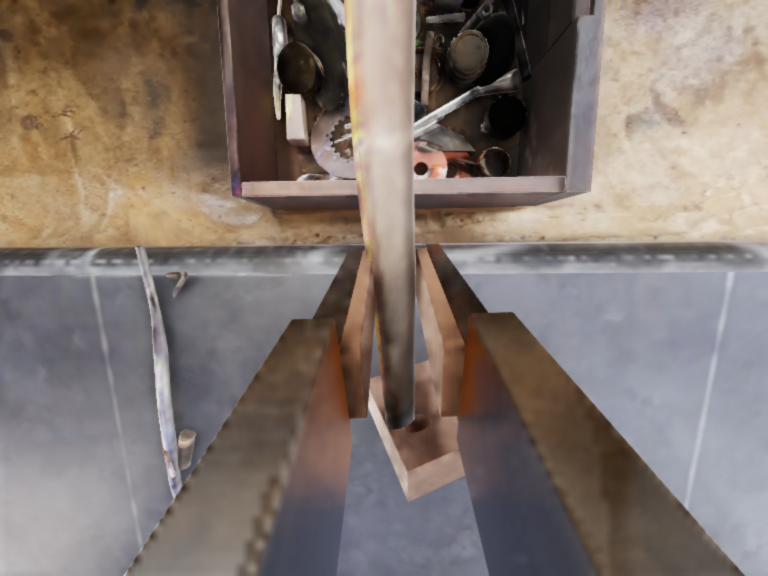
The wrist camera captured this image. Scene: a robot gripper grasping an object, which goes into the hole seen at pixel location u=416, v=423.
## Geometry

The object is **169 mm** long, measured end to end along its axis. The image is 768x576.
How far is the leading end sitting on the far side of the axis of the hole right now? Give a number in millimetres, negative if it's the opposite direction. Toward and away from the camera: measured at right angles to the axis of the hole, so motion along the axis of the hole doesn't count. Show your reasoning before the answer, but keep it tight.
Leading end at [400, 424], hole at [416, 423]
Gap along the axis ≈ 18.8 mm
Pushed straight in, it lands at [401, 457]
Its miss has a component of 34.5 px toward the camera
Scale that way ≈ 2.19 px/mm
Offset = 34.5 / 2.19 = 15.8 mm
=> -15.8

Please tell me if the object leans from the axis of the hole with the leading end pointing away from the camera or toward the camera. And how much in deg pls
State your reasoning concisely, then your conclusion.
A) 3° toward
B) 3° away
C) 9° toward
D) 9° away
Leading end at [400, 424]
50 mm back along its center line: [396, 300]
If it were straight, that would be at [395, 304]
The difference has a component of 4.2 px away from the camera
At about 1.65 px/mm, that's 4.2 / 1.65 = 2.5 mm
Its rear end leans asin(2.5 / 50) = 3° that way, so its leading end points toward the camera
=> A
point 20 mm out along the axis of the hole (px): [416, 389]
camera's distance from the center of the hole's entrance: 14.0 cm
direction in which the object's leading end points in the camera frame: [0.05, 0.92, 0.39]
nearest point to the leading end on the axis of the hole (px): [416, 391]
